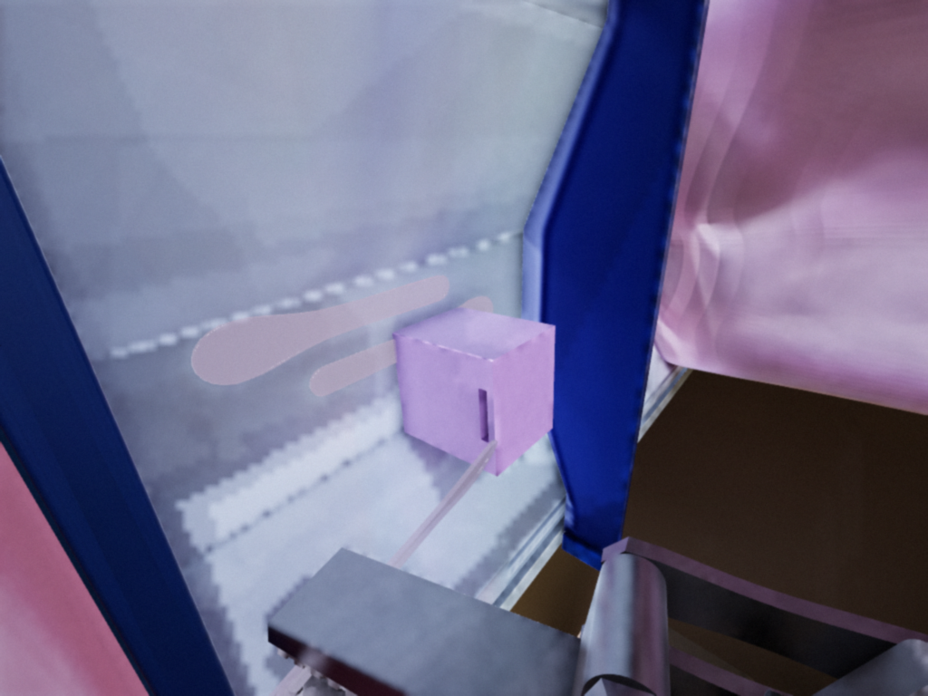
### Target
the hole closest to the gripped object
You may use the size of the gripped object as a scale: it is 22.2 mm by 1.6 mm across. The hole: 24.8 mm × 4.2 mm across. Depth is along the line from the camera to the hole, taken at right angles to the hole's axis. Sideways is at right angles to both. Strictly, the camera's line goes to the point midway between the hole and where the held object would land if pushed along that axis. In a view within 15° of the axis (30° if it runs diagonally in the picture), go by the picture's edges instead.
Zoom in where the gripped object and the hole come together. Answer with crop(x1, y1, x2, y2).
crop(290, 360, 540, 610)
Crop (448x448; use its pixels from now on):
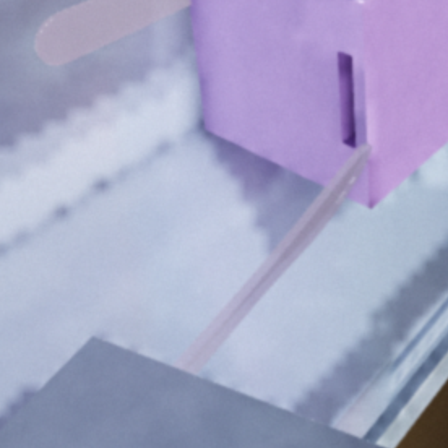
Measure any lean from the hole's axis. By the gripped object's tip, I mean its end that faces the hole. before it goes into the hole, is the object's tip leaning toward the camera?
no
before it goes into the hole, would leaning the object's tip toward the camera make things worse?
no
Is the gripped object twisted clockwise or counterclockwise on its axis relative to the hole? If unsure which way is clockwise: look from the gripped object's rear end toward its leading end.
clockwise
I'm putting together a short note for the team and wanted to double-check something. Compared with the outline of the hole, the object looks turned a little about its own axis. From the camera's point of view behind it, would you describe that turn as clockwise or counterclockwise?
Clockwise
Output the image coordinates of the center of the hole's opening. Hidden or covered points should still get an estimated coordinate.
[346, 100]
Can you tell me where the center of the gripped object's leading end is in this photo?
[363, 162]
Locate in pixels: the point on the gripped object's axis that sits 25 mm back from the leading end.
[318, 214]
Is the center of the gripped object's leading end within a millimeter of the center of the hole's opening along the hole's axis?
yes
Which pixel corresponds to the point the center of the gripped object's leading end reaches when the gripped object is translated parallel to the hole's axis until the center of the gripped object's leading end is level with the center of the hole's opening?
[364, 161]
